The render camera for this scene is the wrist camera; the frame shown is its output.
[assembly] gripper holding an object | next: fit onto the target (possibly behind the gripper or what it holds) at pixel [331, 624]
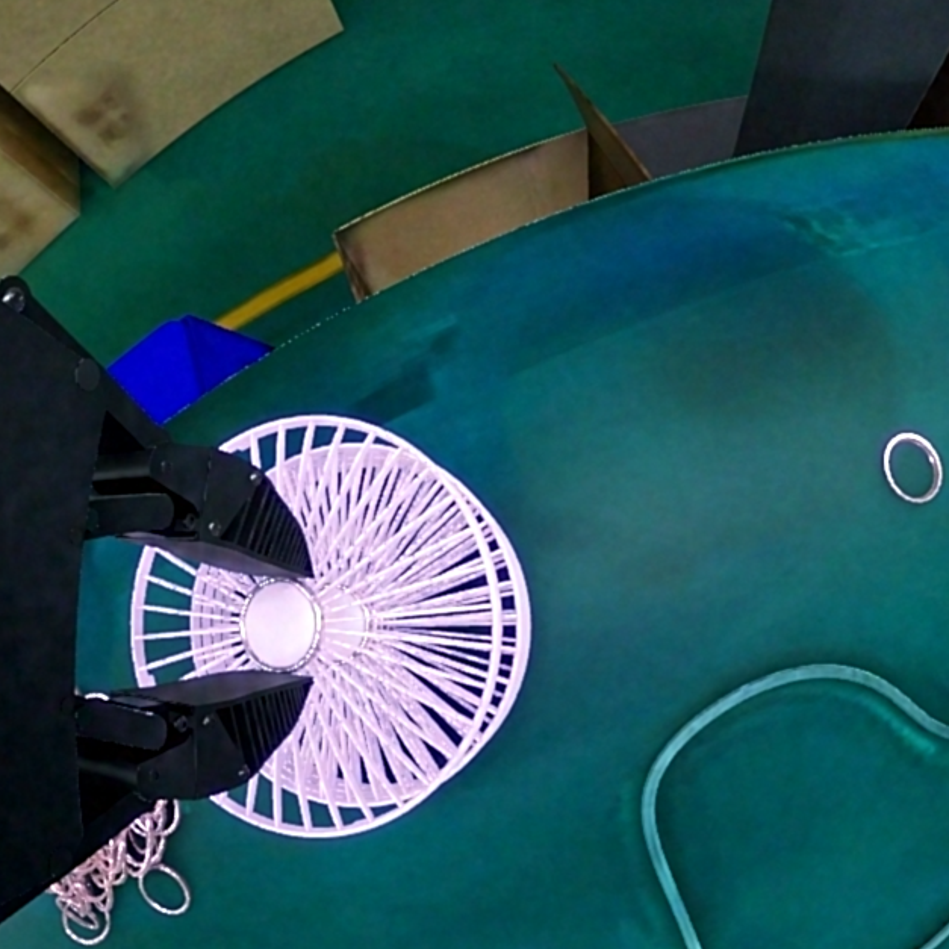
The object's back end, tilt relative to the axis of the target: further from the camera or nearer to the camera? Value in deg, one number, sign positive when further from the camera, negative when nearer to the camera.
0

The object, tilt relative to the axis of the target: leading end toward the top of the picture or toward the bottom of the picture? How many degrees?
down, 1°

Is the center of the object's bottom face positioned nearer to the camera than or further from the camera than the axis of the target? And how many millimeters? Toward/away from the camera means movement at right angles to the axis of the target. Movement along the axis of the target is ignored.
further, 2.9 mm

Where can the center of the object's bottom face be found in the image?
(295, 625)

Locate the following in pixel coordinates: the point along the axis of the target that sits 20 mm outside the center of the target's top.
(307, 624)

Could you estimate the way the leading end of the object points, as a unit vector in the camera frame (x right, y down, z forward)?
[0.12, 0.09, 0.99]

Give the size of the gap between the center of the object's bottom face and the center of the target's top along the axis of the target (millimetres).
22.9 mm

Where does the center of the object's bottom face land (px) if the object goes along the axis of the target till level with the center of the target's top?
(324, 626)

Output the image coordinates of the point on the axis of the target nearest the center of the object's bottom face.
(303, 623)
